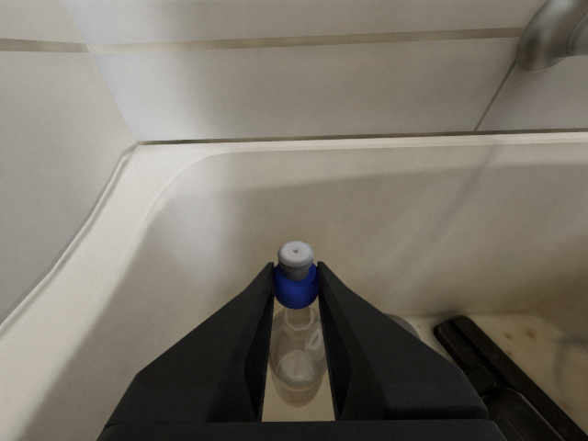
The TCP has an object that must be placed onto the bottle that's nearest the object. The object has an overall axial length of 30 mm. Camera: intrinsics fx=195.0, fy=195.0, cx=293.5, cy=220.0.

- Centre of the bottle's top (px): (299,314)
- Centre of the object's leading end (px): (296,288)
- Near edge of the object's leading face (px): (295,309)
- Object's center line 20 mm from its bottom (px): (295,265)
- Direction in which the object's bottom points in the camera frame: [0.02, 0.82, 0.57]
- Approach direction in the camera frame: [0.00, 0.75, 0.66]
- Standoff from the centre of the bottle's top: 31 mm
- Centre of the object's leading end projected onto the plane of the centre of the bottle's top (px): (295,311)

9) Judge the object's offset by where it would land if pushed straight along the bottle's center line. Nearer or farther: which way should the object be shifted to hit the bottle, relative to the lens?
Nearer

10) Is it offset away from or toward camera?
Away

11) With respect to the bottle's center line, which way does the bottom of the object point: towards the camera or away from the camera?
Towards

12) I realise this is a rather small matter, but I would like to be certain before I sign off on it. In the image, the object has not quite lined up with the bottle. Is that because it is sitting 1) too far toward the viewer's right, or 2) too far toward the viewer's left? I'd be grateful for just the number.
2
